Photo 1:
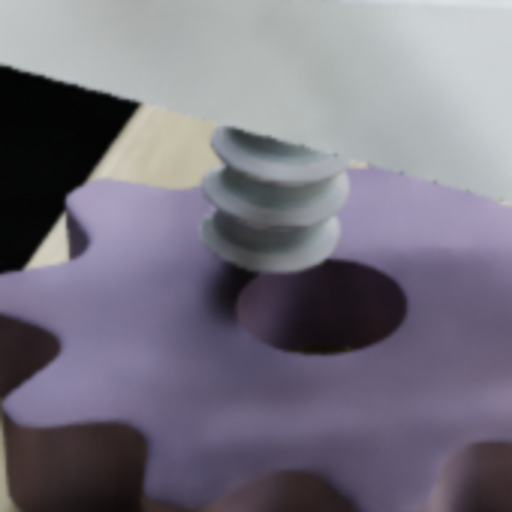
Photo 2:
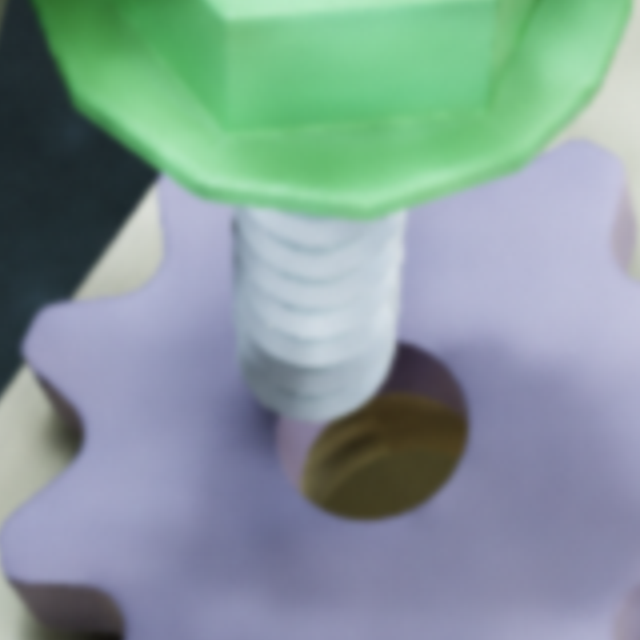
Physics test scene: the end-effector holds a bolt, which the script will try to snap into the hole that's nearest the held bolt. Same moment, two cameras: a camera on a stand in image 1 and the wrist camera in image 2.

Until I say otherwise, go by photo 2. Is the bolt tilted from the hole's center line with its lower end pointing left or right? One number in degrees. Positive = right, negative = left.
-11
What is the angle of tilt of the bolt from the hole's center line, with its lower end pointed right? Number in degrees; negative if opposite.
-11
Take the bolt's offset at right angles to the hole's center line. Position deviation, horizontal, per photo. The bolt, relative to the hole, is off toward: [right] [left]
Left
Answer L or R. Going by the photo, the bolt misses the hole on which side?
L
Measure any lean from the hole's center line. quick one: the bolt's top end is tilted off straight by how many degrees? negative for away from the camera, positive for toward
+5°
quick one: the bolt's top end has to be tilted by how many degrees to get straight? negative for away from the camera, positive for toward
-5°
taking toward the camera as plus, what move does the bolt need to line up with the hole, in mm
+5 mm
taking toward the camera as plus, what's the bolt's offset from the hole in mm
-5 mm
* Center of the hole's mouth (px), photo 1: (321, 304)
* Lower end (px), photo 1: (266, 244)
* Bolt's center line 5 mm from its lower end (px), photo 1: (277, 189)
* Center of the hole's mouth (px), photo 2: (372, 427)
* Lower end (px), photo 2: (314, 352)
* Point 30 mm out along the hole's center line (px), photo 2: (283, 206)
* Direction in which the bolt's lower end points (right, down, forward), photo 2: [0.01, 0.64, 0.77]
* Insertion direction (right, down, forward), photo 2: [0.22, 0.64, 0.74]
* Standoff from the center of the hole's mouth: 4 mm
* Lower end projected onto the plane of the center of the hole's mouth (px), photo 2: (324, 376)
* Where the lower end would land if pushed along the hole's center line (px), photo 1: (267, 283)
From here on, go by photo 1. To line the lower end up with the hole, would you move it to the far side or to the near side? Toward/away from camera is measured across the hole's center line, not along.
Near side
